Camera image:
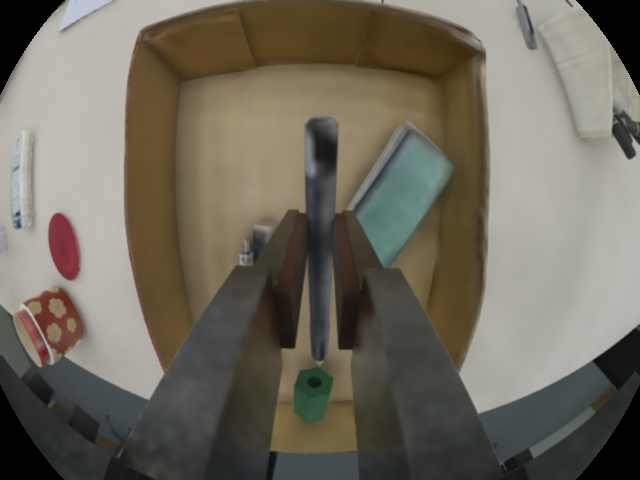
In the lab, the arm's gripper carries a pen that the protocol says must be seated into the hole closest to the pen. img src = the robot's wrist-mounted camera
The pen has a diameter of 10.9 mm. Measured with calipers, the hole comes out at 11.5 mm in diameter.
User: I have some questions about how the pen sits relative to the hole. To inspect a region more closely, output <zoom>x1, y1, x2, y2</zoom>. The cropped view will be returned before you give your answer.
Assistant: <zoom>270, 320, 370, 420</zoom>
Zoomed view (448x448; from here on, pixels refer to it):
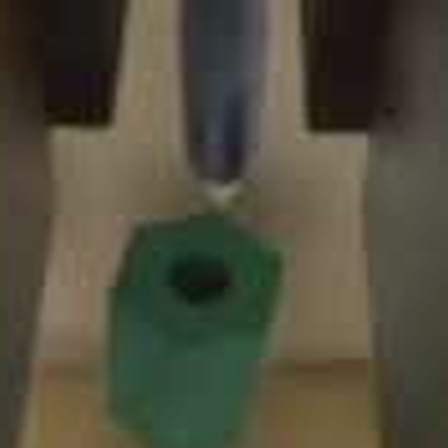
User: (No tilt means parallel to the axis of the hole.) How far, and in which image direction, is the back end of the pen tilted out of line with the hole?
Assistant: 3° to the left
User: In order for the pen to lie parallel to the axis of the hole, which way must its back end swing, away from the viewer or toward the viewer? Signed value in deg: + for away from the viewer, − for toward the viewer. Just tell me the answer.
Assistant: 15
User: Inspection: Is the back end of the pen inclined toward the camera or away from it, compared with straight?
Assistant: The back end is inclined 15° toward the camera.
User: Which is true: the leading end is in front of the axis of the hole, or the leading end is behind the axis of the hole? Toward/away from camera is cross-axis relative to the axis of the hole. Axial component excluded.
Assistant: in front
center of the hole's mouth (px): (198, 278)
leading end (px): (221, 203)
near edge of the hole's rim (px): (194, 303)
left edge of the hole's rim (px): (167, 273)
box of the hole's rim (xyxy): [167, 252, 230, 303]
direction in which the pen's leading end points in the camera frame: [0.00, 0.78, 0.62]
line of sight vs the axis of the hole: 32 degrees
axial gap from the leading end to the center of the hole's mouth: 29.5 mm
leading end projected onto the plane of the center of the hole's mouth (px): (207, 294)
